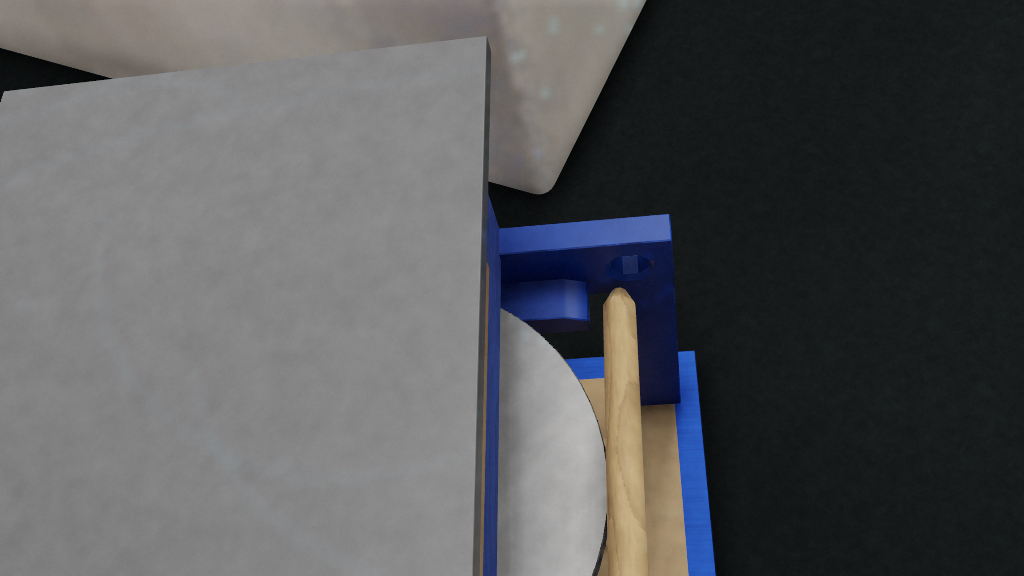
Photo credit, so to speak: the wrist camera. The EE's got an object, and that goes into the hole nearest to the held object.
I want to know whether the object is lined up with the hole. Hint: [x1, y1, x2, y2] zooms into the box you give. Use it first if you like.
[550, 240, 740, 430]
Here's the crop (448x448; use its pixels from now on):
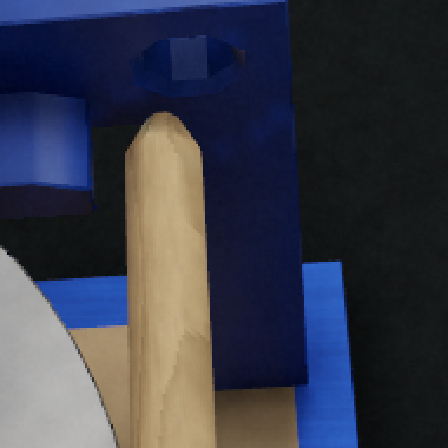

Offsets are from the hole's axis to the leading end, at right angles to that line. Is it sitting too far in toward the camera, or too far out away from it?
Too far out away from it

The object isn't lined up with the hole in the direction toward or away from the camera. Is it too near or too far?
Too far

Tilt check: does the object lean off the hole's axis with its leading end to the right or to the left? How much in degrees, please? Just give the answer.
right, 1°

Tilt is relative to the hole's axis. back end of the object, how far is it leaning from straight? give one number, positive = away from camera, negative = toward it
-14°

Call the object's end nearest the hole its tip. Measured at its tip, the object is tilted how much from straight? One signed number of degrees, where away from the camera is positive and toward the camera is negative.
+14°

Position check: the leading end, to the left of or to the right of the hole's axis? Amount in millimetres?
left, 3 mm

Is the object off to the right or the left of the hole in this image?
The left

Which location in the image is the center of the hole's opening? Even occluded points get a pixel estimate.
(188, 66)

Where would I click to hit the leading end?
(162, 121)

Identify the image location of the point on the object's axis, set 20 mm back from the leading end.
(167, 262)

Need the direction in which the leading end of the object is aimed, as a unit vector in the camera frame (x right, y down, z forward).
[0.05, -0.72, 0.69]

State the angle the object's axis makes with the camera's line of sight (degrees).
46°

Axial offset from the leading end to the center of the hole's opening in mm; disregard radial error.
3 mm

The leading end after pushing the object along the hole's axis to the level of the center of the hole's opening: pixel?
(161, 100)

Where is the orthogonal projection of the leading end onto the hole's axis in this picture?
(189, 87)
